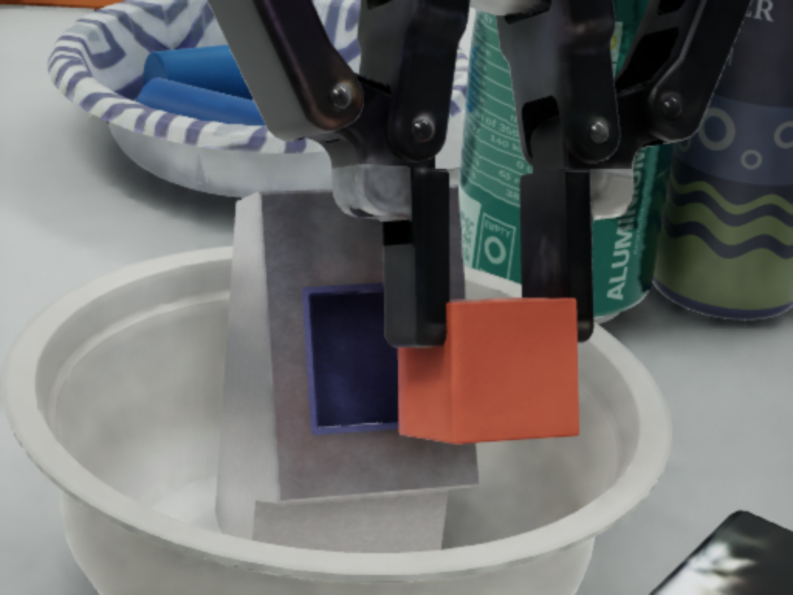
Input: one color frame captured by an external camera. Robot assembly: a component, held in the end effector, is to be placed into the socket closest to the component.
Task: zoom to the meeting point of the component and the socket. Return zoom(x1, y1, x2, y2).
zoom(260, 145, 710, 595)
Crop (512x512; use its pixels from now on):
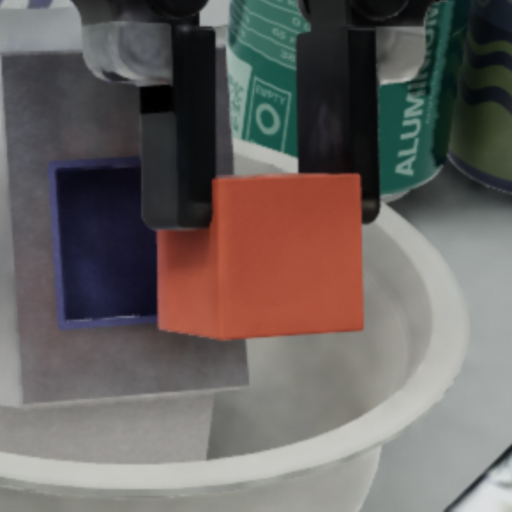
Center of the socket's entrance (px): [132, 240]
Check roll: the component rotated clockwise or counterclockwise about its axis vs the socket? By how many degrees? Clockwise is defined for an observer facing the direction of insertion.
1 degree clockwise
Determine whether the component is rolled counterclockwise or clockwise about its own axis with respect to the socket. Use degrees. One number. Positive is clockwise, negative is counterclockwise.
1
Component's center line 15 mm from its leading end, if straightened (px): [252, 247]
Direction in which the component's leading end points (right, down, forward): [-0.38, -0.03, 0.92]
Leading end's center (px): [226, 250]
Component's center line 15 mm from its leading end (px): [258, 255]
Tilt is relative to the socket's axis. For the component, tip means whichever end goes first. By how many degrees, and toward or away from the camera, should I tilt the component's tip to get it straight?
4 degrees, away from the camera.
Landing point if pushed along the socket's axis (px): [193, 253]
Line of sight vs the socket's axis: 17 degrees
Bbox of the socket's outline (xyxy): [54, 160, 208, 321]
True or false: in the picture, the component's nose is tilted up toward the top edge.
True
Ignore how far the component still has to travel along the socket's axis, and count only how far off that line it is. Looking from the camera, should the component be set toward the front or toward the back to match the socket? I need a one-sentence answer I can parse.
It should be set toward the front.
